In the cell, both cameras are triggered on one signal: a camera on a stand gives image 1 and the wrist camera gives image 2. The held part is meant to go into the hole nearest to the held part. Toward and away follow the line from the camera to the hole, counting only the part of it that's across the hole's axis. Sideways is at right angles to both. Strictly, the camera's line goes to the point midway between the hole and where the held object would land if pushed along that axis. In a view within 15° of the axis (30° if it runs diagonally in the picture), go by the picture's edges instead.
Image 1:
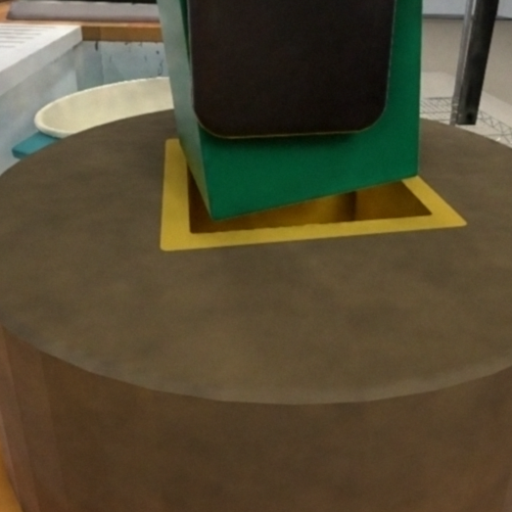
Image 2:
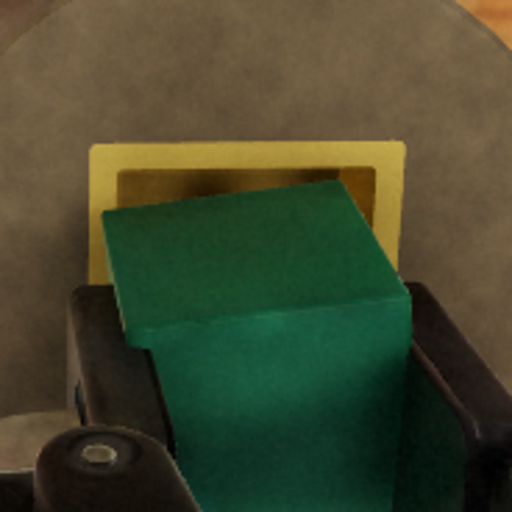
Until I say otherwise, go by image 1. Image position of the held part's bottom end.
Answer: [288, 160]
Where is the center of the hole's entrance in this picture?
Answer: [293, 175]
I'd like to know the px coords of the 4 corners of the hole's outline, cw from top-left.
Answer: [185, 144], [360, 137], [434, 215], [189, 234]
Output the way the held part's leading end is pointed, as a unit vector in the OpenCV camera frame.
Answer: [0.05, 0.92, 0.38]
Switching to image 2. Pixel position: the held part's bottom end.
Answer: [230, 298]
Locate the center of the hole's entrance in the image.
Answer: [242, 288]
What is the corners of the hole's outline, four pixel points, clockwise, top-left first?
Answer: [116, 169], [376, 166], [361, 402], [112, 405]
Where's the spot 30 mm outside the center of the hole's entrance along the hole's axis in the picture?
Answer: [293, 400]
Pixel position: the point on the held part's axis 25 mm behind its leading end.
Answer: [270, 411]
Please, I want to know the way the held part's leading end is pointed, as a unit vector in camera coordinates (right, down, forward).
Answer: [-0.02, -0.35, 0.94]
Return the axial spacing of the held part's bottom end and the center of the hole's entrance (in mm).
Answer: 2 mm
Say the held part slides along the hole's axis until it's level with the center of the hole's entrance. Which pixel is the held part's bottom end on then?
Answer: [227, 293]
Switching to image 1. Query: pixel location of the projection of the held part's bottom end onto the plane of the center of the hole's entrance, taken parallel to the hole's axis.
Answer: [287, 171]
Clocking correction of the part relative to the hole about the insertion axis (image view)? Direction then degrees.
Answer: CW 7 deg
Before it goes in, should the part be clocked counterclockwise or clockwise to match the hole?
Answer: clockwise
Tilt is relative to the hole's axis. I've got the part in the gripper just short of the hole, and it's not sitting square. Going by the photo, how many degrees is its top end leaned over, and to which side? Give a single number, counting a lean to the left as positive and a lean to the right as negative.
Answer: 5°
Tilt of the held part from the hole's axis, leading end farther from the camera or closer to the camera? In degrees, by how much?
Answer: farther, 2°
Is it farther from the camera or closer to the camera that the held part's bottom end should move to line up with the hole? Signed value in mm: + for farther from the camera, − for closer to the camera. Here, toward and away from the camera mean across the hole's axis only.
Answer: -2
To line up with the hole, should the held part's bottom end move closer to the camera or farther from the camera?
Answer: closer
